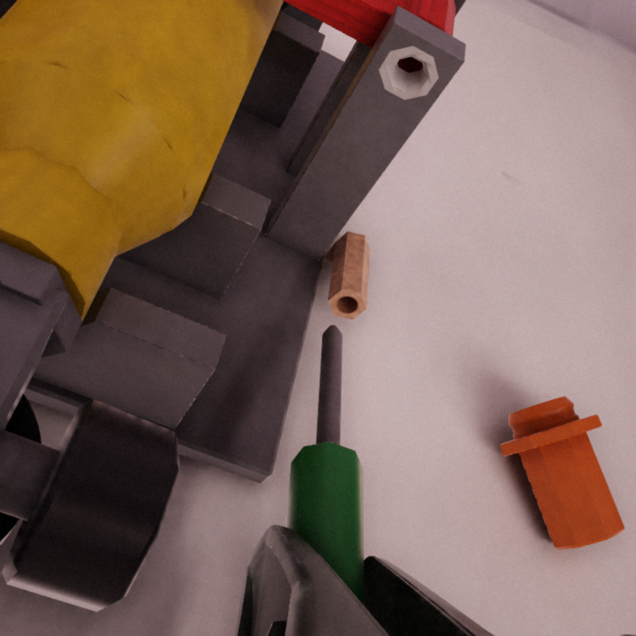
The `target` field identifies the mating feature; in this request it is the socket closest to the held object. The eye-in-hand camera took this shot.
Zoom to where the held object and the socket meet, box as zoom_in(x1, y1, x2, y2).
zoom_in(270, 260, 410, 400)
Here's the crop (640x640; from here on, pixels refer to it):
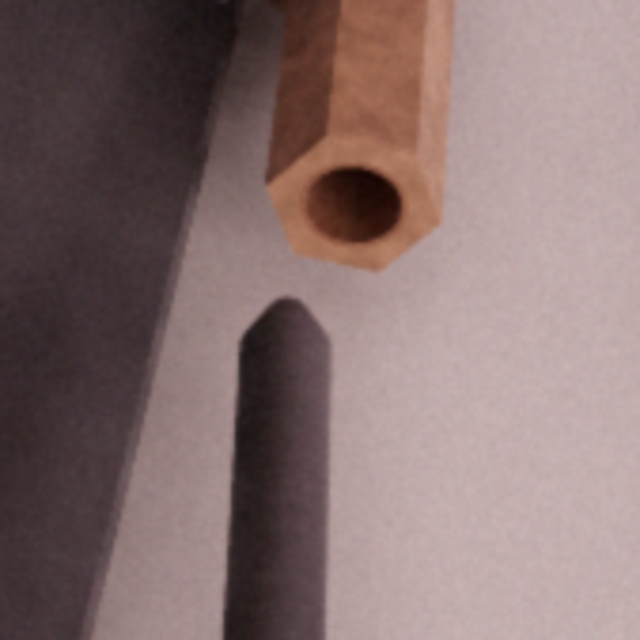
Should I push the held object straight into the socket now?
No. Swing the held object's tail end 3 degrees left, pivoting on its leading end. Move the held object 3.7 mm right and 1.8 mm away from the camera. Then guide it straight in.
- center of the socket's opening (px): (353, 205)
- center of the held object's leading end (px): (287, 309)
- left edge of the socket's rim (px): (305, 200)
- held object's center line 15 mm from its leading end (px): (281, 469)
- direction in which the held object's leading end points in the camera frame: [0.04, -0.64, 0.76]
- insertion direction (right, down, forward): [0.09, -0.63, 0.77]
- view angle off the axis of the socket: 38 degrees
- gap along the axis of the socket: 13.8 mm
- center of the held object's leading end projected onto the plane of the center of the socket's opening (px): (302, 179)
